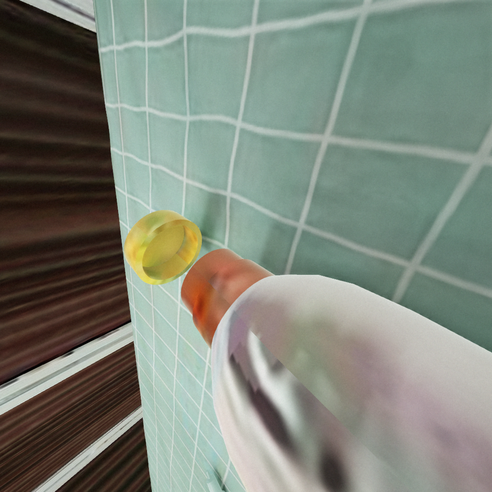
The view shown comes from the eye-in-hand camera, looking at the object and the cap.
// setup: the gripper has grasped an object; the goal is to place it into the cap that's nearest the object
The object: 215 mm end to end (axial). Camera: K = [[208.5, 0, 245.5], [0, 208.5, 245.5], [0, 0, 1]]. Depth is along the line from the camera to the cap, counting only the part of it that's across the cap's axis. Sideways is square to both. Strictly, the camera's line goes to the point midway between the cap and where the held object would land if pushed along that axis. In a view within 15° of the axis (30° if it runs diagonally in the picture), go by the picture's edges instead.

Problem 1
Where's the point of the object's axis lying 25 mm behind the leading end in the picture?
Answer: (246, 310)
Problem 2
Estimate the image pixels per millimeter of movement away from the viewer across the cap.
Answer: 1.2
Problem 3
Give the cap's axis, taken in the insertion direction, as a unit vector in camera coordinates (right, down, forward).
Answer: [-0.74, -0.46, 0.48]
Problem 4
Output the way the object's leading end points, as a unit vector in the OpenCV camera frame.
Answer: [-0.67, -0.42, 0.62]
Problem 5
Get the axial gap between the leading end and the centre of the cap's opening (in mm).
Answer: 33
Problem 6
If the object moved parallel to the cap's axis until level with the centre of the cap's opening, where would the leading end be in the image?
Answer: (174, 248)
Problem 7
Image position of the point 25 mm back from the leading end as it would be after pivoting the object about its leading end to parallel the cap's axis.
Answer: (250, 310)
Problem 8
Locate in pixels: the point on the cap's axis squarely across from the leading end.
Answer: (210, 284)
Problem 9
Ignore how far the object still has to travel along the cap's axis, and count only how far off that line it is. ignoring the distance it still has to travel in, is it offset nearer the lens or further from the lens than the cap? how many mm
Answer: nearer the lens, 2 mm
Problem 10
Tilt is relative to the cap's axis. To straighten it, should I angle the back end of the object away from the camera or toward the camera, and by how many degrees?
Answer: Away from the camera, 8.7 degrees
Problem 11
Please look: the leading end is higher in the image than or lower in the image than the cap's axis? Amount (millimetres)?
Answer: 3 mm higher
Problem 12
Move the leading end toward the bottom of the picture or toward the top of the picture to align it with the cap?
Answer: down
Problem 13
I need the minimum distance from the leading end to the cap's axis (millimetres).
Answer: 3
